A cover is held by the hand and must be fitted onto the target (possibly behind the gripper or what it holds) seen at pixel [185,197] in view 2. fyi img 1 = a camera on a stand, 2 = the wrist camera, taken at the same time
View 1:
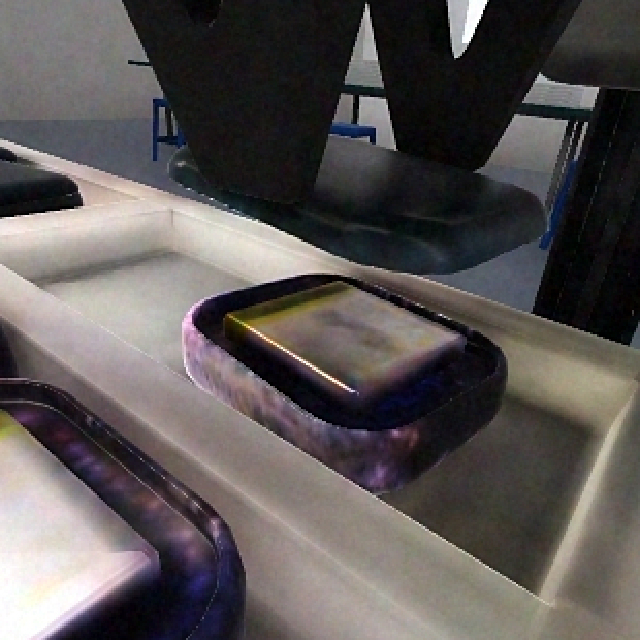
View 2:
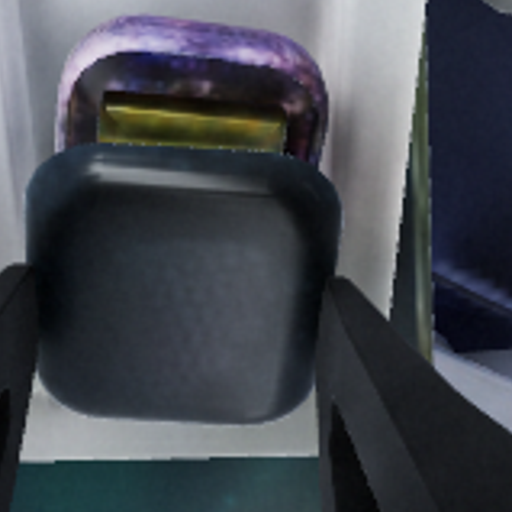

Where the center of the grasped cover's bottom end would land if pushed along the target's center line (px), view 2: [186, 198]
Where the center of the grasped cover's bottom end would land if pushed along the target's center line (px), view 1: [347, 322]
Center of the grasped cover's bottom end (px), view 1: [358, 196]
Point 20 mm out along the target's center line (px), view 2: [178, 294]
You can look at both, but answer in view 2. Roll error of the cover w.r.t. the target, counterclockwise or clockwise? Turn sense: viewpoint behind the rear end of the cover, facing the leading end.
Counterclockwise
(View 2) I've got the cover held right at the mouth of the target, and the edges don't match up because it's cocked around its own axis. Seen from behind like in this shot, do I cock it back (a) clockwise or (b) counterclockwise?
a
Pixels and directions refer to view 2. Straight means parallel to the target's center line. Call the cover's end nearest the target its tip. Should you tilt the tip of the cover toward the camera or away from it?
away
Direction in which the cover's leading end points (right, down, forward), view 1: [-0.13, 0.84, 0.53]
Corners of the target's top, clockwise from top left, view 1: [219, 311], [339, 275], [471, 332], [356, 395]
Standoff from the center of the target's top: 19.4 mm
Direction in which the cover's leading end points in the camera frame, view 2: [0.01, -0.50, 0.87]
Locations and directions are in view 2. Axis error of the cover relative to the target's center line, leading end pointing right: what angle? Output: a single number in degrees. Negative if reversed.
0
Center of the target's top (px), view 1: [346, 322]
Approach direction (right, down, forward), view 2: [0.00, -0.44, 0.90]
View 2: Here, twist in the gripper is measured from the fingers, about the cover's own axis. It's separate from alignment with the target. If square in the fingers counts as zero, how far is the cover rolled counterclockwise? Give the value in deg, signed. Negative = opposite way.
-1
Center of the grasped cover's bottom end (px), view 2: [180, 291]
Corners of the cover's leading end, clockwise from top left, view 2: [18, 136], [354, 154], [312, 418], [36, 405]
